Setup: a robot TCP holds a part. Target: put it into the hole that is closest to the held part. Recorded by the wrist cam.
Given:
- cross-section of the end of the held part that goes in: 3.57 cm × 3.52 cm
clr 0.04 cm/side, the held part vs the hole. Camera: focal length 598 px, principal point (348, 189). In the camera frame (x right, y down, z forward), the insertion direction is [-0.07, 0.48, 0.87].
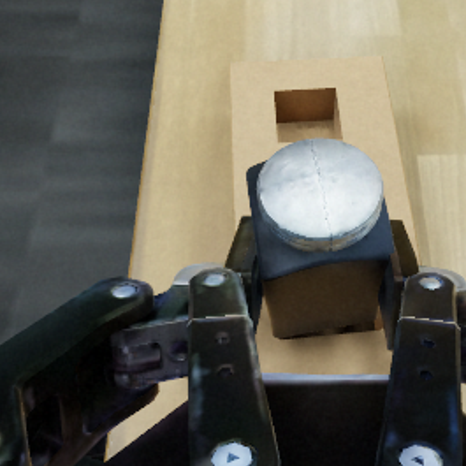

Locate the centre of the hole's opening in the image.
(325, 283)
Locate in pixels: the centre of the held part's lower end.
(316, 280)
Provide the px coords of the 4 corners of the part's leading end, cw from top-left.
(258, 243), (356, 227), (378, 320), (272, 340)
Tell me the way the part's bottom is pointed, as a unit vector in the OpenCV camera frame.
[-0.07, 0.49, 0.87]
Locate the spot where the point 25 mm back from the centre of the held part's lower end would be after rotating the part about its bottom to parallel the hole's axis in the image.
(318, 252)
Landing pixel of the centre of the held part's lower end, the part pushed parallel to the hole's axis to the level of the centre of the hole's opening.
(316, 282)
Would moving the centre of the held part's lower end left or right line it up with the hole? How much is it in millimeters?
3 mm right
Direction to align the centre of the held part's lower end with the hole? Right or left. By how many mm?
3 mm right
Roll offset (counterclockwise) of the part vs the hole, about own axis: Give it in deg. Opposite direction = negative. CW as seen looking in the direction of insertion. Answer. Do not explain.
5
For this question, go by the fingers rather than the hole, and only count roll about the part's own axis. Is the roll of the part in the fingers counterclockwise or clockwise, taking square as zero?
counterclockwise
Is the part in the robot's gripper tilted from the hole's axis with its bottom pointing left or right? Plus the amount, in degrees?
0°
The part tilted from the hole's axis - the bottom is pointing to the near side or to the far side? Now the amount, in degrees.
1° to the near side
